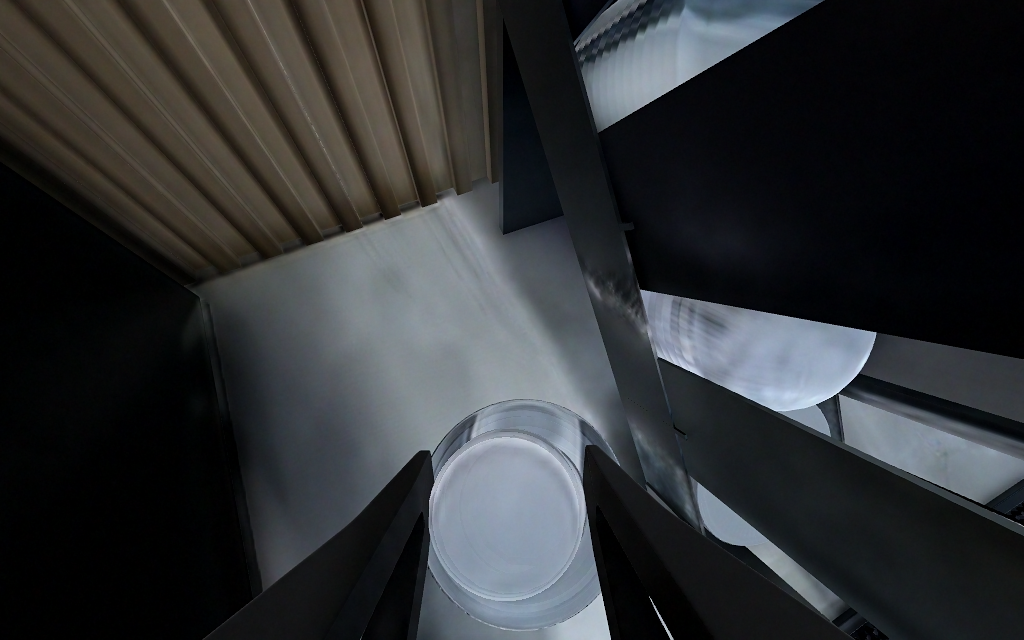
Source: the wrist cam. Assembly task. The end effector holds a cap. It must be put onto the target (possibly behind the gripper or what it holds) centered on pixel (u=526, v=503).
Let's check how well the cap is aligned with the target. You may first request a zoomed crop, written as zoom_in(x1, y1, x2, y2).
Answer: zoom_in(400, 370, 670, 640)
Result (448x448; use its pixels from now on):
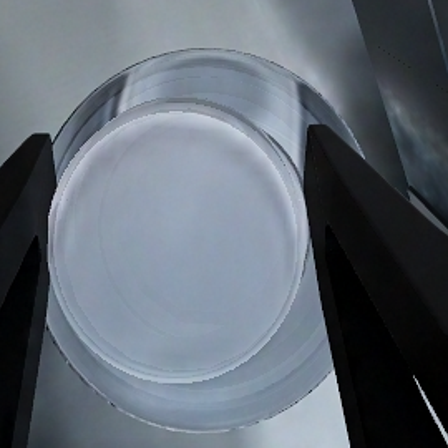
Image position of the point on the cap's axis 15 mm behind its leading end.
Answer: (182, 231)
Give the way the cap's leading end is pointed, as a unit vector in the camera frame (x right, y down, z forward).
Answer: [-0.03, 0.29, 0.96]
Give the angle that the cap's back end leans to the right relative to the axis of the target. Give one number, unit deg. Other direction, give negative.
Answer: 1
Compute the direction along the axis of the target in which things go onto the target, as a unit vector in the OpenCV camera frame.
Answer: [-0.02, 0.41, 0.91]
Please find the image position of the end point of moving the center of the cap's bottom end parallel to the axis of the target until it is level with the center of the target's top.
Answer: (179, 217)
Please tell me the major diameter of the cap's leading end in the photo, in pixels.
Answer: 257
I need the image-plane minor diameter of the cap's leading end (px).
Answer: 237
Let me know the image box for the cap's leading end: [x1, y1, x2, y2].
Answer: [60, 96, 297, 352]
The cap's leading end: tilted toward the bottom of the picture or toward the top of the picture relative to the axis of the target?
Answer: Up
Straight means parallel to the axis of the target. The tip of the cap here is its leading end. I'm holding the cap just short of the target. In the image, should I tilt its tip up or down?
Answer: Down
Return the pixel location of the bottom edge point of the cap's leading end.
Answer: (179, 354)
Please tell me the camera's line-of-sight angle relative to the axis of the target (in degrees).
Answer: 3
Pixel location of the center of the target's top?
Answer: (209, 221)
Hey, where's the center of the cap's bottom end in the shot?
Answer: (180, 217)
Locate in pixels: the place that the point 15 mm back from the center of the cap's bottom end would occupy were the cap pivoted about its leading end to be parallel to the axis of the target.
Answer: (180, 217)
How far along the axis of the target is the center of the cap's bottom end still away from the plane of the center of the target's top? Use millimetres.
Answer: Can't tell exactly when looking along the axis: probably 0 to 7 mm. A look from the side would help.
